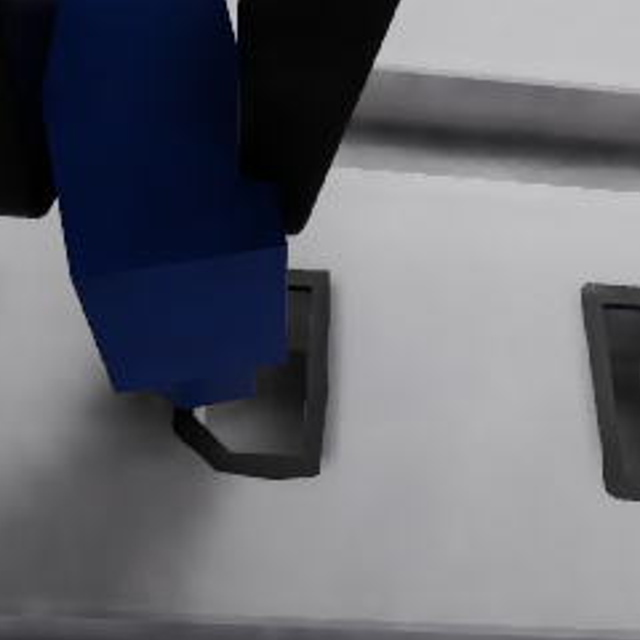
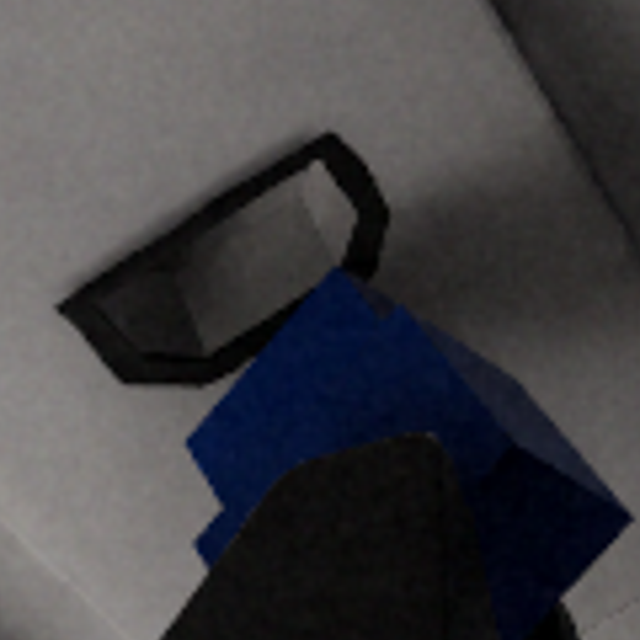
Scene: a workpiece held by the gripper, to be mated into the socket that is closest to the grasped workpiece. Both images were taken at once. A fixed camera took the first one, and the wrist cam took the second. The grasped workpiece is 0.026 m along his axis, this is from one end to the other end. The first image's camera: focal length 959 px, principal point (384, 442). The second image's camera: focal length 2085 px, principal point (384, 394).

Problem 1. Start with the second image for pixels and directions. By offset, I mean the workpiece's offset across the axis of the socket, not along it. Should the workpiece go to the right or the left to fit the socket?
It should go to the left.

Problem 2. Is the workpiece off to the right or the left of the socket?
It's off to the right.

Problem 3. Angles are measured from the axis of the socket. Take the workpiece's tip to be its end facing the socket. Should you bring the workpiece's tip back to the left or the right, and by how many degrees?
The right, 7°

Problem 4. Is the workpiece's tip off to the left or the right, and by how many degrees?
The left, 7°

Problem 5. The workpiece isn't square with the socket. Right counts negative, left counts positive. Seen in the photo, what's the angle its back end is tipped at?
-7°

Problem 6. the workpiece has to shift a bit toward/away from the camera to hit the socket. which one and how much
toward, 5.5 mm

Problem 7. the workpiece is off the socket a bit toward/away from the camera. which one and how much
away, 5.5 mm
